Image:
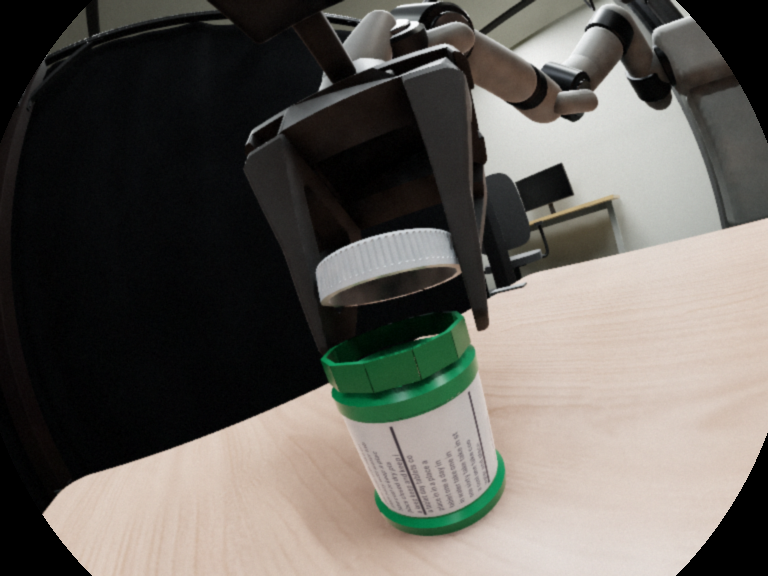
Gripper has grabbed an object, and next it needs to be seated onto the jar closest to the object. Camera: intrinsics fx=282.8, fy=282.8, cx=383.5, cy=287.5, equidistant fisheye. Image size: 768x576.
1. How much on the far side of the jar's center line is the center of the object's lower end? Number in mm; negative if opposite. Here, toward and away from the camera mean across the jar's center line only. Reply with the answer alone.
12.8

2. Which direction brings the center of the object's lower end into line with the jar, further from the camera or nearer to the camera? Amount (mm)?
Nearer, 12.8 mm

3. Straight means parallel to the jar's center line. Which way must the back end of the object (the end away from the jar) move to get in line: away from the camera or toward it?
Toward it

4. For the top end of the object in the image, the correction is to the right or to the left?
left
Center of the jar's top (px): [391, 334]
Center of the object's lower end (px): [393, 288]
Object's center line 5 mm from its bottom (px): [389, 271]
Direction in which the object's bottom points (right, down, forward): [0.23, 0.96, -0.18]
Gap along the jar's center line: 9.7 mm
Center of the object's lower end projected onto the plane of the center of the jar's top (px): [403, 321]
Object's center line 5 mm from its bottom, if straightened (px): [388, 271]
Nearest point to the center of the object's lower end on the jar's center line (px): [378, 296]
